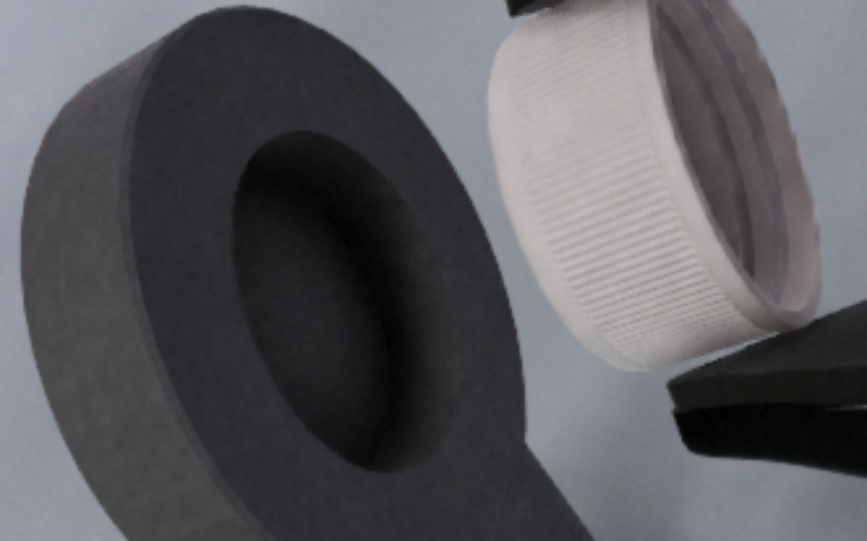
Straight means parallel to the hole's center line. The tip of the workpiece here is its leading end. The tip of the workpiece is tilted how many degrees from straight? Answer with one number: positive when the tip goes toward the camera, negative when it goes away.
+3°
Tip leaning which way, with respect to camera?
Toward the camera.
